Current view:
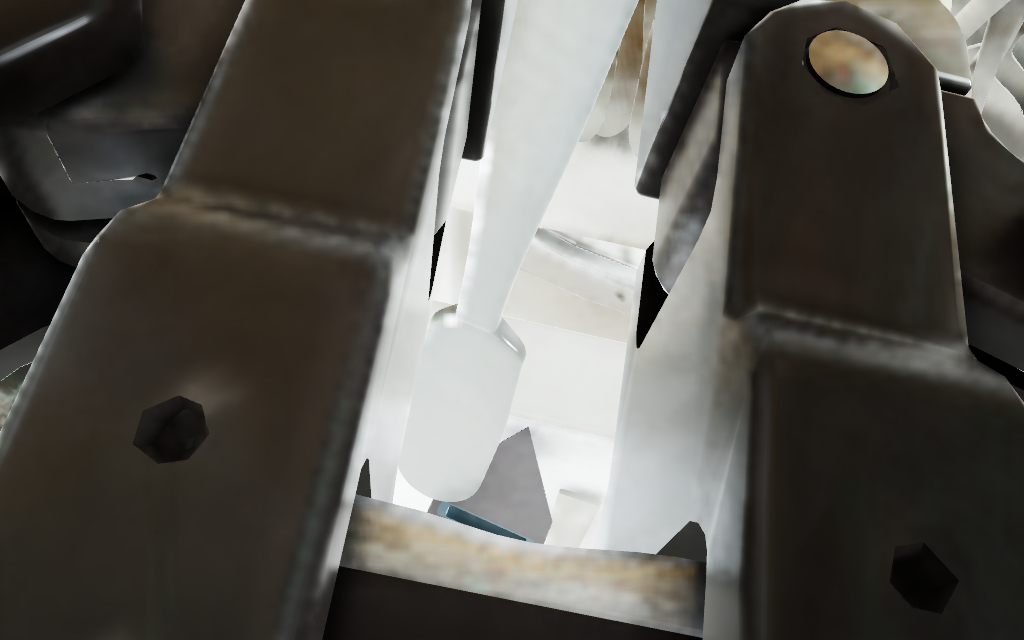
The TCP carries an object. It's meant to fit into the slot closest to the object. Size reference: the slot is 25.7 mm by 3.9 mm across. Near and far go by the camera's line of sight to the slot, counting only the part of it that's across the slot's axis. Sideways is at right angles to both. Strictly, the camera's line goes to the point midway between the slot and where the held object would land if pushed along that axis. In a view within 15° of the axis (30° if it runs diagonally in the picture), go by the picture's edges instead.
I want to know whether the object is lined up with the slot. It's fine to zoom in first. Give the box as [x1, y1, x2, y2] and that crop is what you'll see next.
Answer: [260, 320, 570, 630]
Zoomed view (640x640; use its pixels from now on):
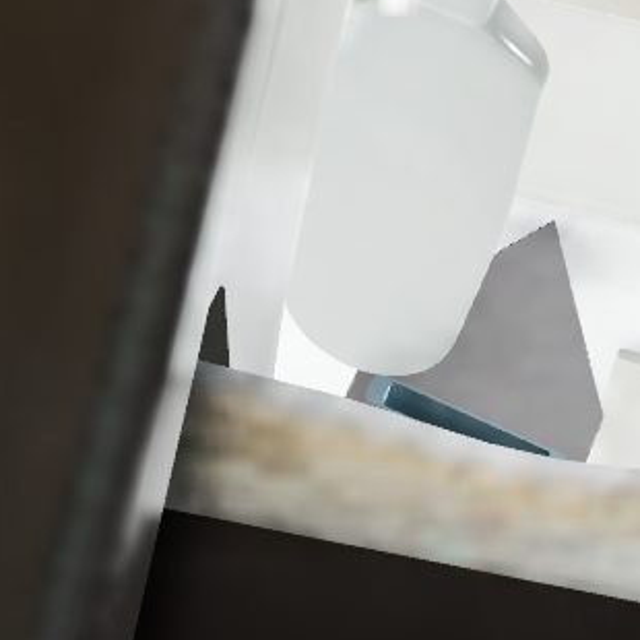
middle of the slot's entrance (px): (466, 428)
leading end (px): (350, 363)
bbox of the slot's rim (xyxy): [380, 380, 552, 477]
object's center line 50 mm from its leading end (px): (395, 221)
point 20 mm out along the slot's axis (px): (488, 387)
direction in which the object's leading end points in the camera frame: [-0.18, 0.49, 0.85]
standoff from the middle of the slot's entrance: 19 mm
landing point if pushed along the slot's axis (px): (338, 403)
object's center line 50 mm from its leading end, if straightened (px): (391, 224)
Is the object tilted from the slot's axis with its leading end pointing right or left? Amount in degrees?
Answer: 0°
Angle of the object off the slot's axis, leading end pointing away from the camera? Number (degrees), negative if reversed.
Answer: -1
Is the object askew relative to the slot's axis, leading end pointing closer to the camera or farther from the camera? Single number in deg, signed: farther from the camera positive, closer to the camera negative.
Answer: -1
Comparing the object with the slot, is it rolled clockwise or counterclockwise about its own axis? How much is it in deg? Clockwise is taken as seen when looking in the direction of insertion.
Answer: counterclockwise, 2°
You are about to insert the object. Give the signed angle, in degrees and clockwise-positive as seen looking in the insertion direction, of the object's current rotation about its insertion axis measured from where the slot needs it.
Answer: -2°
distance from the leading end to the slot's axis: 19 mm
